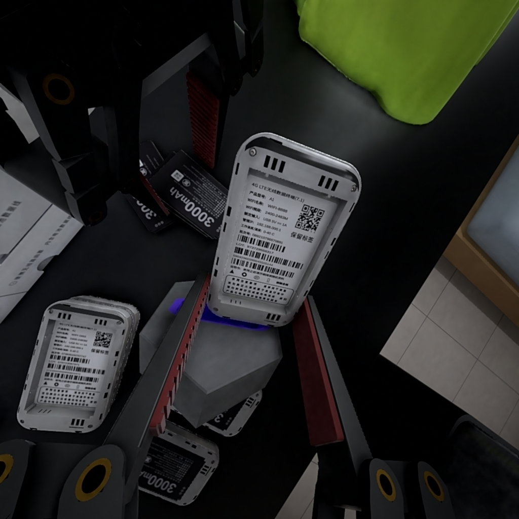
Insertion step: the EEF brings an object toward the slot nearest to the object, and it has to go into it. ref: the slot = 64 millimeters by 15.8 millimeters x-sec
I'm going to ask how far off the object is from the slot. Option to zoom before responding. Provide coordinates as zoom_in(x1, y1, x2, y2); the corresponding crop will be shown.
zoom_in(140, 130, 410, 400)
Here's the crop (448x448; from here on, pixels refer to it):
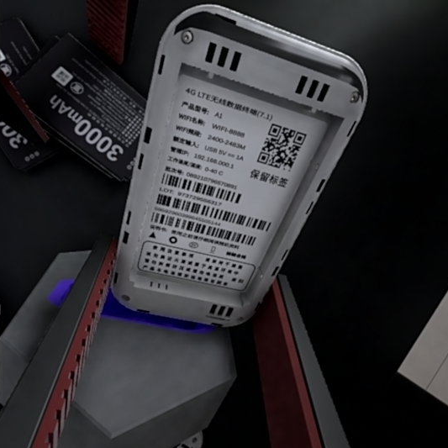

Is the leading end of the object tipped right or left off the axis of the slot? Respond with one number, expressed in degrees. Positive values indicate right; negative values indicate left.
0
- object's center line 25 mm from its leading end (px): (195, 268)
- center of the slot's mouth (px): (137, 306)
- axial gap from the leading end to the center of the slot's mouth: 4 mm
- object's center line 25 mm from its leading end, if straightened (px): (195, 268)

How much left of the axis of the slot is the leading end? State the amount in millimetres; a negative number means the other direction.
-19

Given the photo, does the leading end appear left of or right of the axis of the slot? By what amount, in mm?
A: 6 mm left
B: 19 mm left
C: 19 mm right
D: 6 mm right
C
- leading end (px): (179, 312)
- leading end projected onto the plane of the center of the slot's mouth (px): (177, 318)
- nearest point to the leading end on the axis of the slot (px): (139, 300)
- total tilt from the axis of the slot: 1 degree
